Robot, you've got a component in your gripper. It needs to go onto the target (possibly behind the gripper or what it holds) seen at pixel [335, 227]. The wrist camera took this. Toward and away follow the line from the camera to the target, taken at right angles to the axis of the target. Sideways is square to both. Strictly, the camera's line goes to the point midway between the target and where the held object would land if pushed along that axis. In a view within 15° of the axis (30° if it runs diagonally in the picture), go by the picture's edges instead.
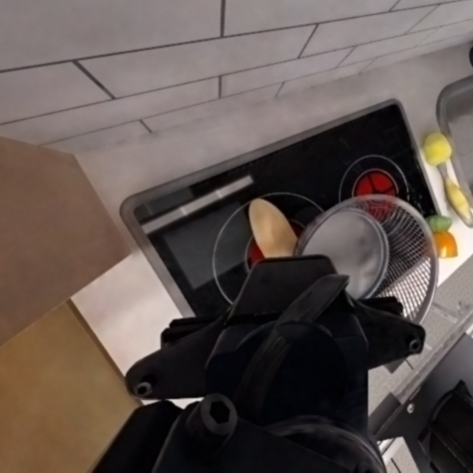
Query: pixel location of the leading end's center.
(342, 257)
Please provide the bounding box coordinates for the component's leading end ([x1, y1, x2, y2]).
[291, 206, 385, 308]
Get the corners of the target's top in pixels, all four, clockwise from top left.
(128, 206), (397, 101), (446, 238), (248, 404)
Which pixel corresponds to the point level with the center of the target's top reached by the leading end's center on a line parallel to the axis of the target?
(324, 247)
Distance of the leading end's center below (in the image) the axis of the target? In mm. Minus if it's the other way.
23
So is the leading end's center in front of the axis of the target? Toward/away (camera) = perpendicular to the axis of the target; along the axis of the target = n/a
yes
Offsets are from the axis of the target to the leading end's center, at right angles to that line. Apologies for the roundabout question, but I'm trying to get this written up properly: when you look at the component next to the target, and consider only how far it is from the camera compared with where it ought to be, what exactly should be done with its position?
Move it farther from the camera
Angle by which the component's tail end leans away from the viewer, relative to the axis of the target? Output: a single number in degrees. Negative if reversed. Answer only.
-1.6
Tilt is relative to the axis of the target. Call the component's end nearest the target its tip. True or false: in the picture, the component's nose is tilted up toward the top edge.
True
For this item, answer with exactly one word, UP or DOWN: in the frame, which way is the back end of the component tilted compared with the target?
DOWN
